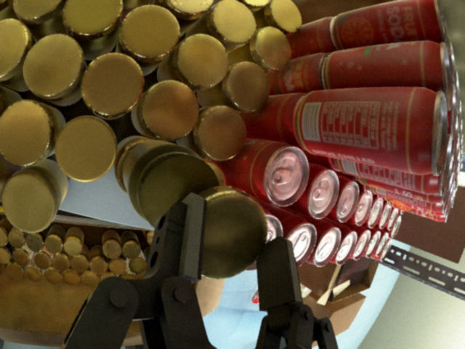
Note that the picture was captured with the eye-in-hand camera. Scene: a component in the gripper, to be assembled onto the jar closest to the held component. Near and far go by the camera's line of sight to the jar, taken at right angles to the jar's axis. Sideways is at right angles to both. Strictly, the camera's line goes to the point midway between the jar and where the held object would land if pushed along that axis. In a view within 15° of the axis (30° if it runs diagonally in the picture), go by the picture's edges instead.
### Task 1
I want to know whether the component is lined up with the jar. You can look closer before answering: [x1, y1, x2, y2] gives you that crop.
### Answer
[100, 90, 350, 340]
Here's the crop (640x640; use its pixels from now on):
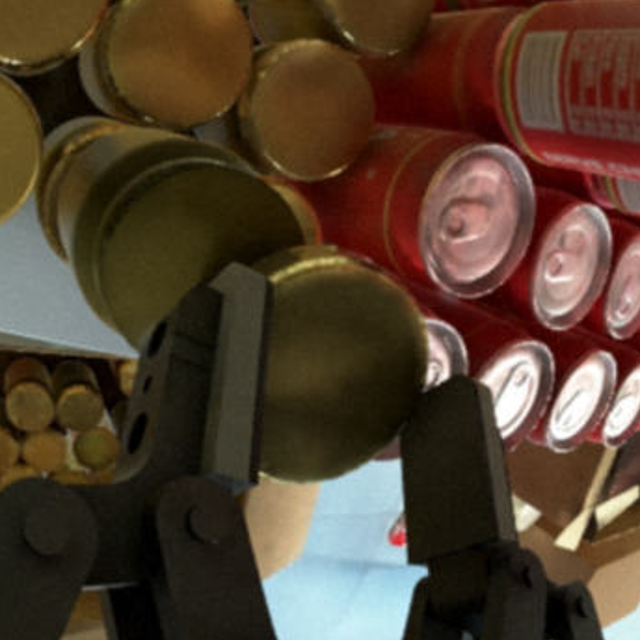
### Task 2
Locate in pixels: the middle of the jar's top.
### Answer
[211, 275]
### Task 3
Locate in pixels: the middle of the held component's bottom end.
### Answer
[307, 362]
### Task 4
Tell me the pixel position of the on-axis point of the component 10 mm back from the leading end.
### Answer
[327, 379]
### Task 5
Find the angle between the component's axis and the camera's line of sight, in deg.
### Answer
31.5
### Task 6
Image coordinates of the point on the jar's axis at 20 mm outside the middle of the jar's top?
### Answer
[249, 308]
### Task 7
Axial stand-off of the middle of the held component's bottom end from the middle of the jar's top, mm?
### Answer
7.0 mm
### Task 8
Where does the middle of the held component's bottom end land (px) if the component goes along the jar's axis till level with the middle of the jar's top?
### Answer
[292, 349]
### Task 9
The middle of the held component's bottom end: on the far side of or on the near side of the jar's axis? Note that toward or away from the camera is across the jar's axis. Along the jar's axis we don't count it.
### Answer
far side
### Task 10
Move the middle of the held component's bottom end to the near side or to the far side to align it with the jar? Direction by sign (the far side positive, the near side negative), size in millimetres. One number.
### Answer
-27.0
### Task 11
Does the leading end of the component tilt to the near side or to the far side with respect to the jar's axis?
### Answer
far side
